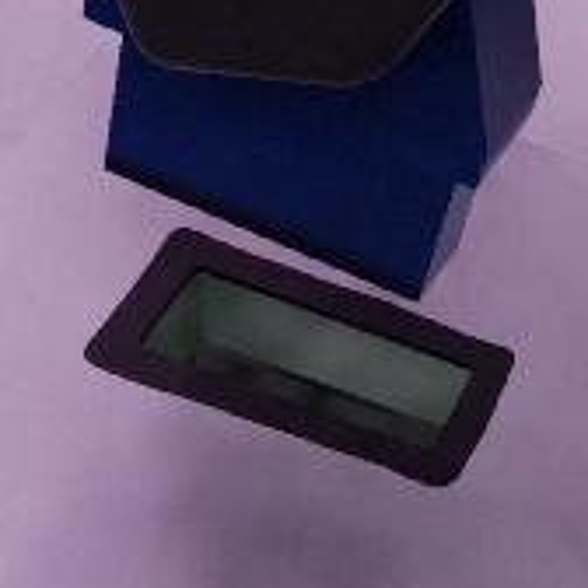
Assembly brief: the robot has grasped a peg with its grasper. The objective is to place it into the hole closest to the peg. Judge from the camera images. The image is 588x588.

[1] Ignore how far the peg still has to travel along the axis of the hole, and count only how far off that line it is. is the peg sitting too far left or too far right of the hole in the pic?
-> too far left
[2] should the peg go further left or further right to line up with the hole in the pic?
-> further right
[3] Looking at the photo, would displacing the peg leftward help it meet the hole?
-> No
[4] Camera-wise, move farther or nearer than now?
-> Nearer
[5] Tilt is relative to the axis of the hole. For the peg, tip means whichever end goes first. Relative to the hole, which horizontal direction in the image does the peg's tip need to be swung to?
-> Right
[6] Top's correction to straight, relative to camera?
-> 11° toward the camera.
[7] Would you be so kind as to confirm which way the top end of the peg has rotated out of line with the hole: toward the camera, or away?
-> Away
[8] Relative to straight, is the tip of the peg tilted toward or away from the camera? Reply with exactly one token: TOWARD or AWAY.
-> TOWARD
